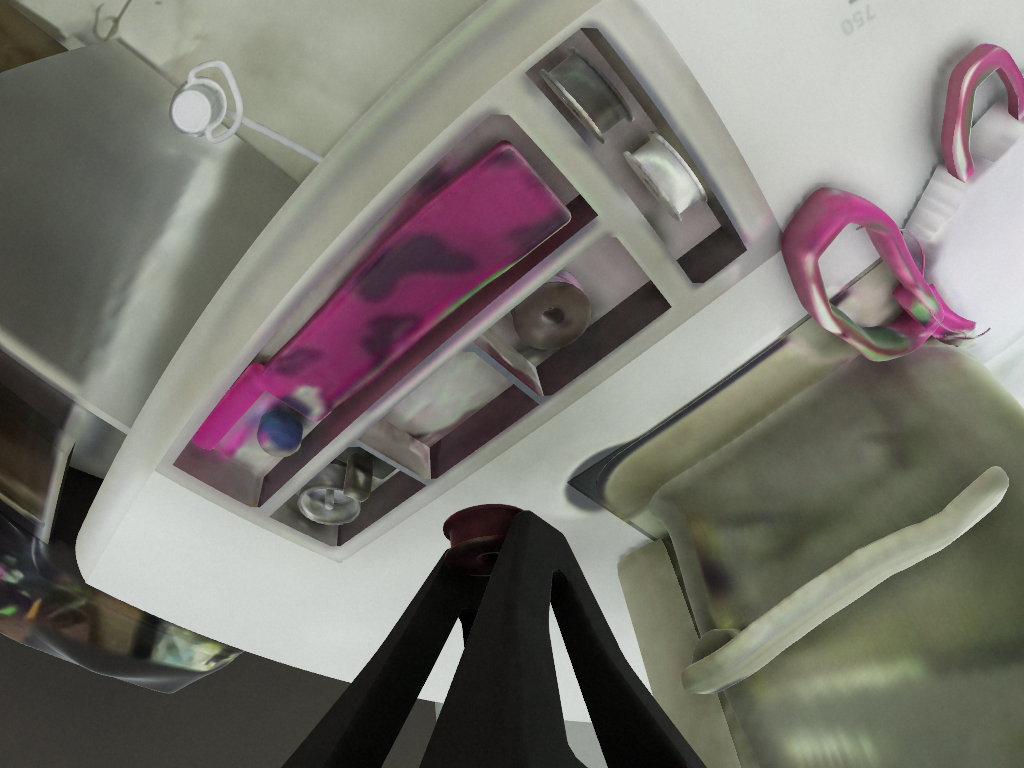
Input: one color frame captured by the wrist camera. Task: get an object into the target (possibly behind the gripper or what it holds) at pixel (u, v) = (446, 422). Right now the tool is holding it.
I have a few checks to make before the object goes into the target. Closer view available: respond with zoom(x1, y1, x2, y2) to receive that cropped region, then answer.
zoom(360, 230, 720, 590)
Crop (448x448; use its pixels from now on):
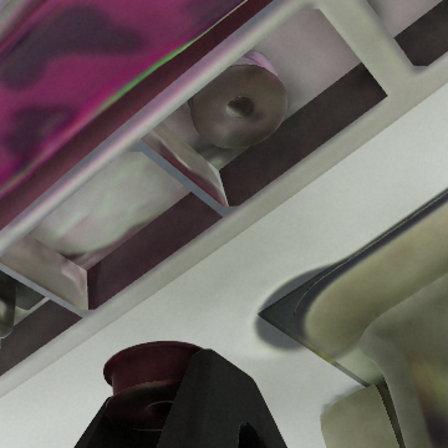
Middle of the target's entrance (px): [107, 239]
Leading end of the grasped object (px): [158, 368]
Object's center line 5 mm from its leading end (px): [161, 392]
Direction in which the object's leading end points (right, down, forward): [-0.12, -0.73, 0.67]
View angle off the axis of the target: 44°
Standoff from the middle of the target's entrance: 0.036 m
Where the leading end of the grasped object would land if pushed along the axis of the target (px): [141, 235]
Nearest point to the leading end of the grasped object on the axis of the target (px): [118, 373]
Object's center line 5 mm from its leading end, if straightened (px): [161, 390]
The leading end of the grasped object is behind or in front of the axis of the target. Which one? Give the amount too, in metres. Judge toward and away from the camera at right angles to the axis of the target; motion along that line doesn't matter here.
0.000 m
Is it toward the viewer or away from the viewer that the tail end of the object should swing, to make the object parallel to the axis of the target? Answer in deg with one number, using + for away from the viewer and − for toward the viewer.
-7
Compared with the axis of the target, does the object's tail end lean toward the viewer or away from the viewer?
Away
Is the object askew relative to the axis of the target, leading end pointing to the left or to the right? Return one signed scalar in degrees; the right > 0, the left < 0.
+1
